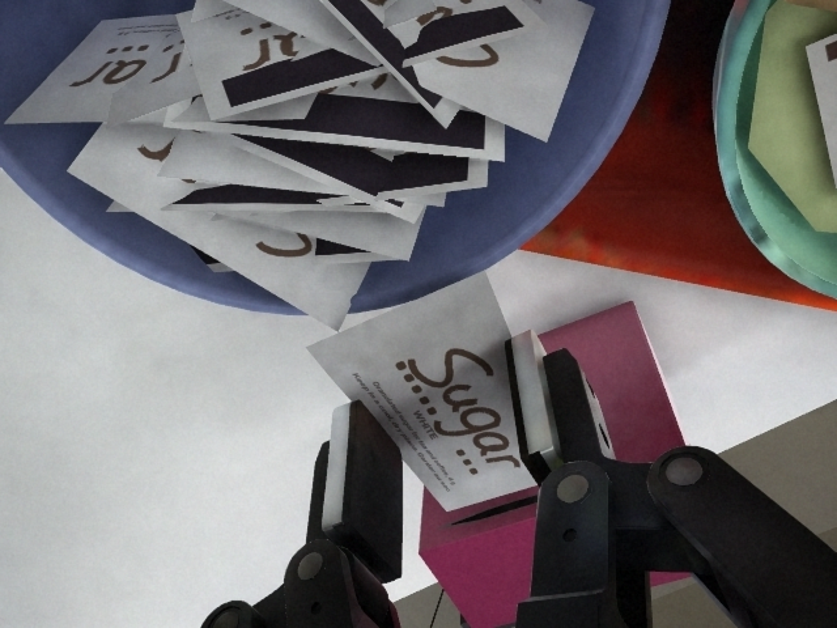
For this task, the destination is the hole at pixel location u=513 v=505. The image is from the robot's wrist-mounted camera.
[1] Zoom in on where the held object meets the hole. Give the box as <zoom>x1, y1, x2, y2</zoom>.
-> <zoom>260, 188, 700, 628</zoom>
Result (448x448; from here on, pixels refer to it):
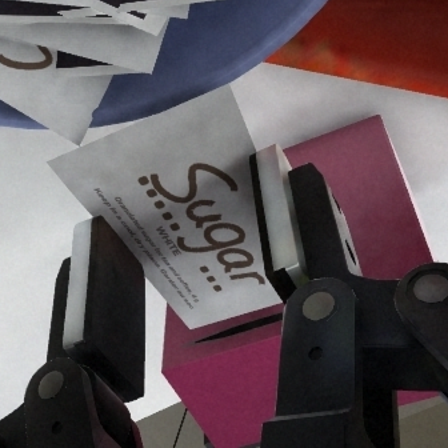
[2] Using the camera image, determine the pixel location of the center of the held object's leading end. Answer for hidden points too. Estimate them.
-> [250, 311]
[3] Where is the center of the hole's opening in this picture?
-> [258, 323]
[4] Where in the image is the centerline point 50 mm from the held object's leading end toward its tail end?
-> [164, 171]
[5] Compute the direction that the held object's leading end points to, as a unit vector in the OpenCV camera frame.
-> [0.44, 0.73, 0.53]
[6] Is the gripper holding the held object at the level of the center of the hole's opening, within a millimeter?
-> no
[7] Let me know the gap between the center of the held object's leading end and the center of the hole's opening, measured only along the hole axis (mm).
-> 10.8 mm
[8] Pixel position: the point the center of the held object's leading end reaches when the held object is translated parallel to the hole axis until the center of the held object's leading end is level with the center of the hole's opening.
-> [267, 339]
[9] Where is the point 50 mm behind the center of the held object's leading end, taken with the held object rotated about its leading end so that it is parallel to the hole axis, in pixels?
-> [160, 160]
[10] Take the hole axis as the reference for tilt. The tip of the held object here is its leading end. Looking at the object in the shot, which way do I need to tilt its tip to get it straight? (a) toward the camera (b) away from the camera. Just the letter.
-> a
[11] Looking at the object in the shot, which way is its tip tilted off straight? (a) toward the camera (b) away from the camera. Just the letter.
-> b
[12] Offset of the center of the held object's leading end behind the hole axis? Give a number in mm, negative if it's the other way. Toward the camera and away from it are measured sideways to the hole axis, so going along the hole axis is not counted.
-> -6.8
